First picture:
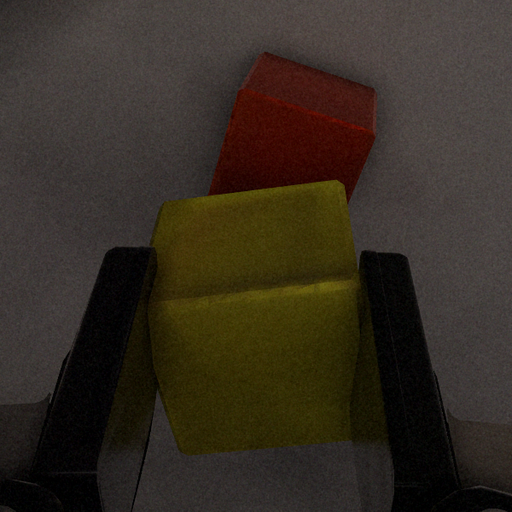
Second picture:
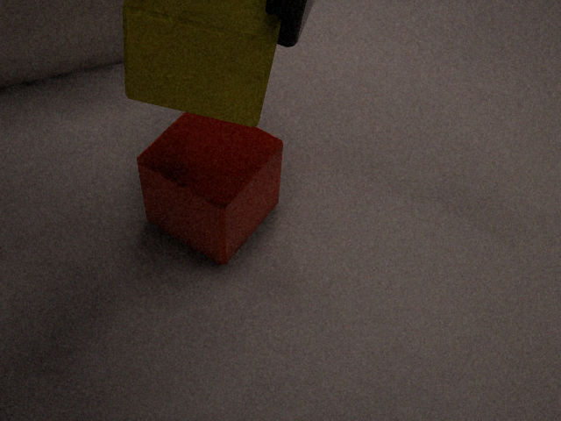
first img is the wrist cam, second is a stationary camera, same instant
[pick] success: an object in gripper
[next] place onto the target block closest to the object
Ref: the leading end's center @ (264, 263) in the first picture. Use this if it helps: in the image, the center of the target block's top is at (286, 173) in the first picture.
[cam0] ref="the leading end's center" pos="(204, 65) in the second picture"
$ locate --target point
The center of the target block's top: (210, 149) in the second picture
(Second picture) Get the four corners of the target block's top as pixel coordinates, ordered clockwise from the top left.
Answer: (132, 158), (199, 94), (286, 139), (223, 210)
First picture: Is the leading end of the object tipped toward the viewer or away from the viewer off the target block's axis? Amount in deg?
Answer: 1.2° toward
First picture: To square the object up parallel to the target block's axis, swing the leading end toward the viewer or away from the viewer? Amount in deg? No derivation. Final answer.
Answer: 1.2° away
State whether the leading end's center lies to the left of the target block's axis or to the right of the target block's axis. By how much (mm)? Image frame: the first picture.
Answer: 0.7 mm right
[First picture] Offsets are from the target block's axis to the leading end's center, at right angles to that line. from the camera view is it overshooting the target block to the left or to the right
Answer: to the right
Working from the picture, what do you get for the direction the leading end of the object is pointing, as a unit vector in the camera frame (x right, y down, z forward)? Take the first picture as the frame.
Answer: [0.01, -0.55, 0.83]
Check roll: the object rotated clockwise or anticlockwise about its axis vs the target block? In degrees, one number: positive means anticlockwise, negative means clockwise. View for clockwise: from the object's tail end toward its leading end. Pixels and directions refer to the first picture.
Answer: 24.9
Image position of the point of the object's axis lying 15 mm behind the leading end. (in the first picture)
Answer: (263, 319)
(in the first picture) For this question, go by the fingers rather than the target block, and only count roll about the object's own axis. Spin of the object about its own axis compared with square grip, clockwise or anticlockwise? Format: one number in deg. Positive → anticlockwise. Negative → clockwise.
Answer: 10.6
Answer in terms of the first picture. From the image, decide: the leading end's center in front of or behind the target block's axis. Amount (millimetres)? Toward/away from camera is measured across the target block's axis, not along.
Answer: 2.1 mm behind
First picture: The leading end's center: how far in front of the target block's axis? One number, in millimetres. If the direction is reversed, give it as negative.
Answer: -2.1
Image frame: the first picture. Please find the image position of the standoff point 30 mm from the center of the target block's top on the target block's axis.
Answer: (265, 245)
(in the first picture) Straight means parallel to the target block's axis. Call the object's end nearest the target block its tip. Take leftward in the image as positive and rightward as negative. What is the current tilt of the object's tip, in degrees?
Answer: 8.4°
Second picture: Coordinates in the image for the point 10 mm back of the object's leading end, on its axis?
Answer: (207, 35)
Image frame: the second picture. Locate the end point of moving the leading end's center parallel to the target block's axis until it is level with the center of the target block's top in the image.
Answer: (208, 155)
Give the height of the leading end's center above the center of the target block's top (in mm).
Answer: 32.1
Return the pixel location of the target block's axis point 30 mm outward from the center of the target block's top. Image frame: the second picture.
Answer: (207, 66)
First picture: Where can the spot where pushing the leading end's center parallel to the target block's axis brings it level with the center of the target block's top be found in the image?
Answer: (287, 182)
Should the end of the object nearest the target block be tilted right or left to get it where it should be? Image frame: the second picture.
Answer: right
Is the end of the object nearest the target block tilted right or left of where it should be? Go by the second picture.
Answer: left
